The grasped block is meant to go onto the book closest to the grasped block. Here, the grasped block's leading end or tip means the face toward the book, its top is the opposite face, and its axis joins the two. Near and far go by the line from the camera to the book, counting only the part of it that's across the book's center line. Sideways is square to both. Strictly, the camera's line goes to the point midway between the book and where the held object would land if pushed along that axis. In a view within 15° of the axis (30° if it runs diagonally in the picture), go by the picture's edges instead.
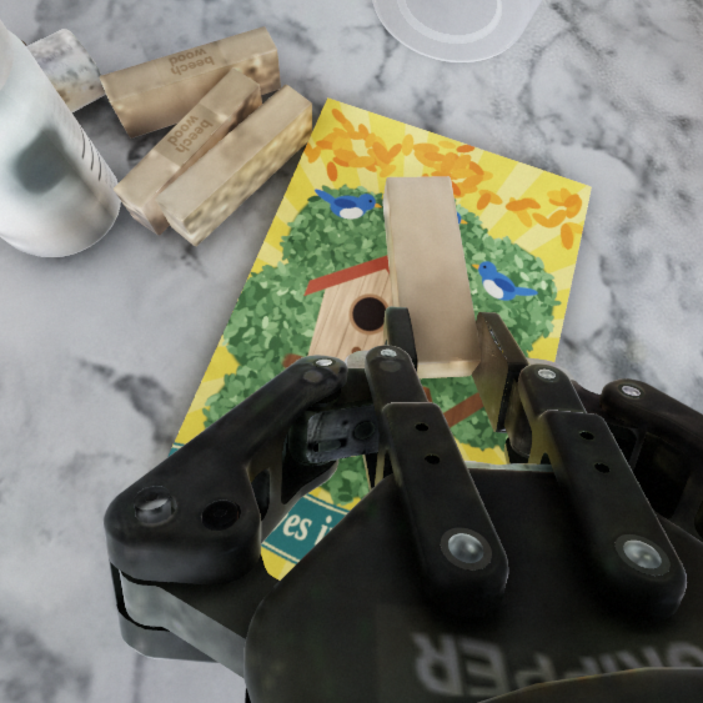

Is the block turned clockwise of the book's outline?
No.
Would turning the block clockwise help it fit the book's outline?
Yes.
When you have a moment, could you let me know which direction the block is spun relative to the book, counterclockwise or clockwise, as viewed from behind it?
Counterclockwise
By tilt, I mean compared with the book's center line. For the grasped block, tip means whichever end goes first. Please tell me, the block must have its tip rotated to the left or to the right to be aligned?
To the left.
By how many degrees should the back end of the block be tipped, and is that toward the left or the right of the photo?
5°, toward the right.
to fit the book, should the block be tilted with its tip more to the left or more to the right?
left
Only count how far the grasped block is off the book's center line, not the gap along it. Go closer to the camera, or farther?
Closer.
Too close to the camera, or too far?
Too far.
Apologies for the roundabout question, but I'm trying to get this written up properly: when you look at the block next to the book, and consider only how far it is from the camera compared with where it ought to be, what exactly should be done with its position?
Move it closer to the camera
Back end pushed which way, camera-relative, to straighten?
Toward the camera.
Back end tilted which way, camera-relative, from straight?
Away from the camera.
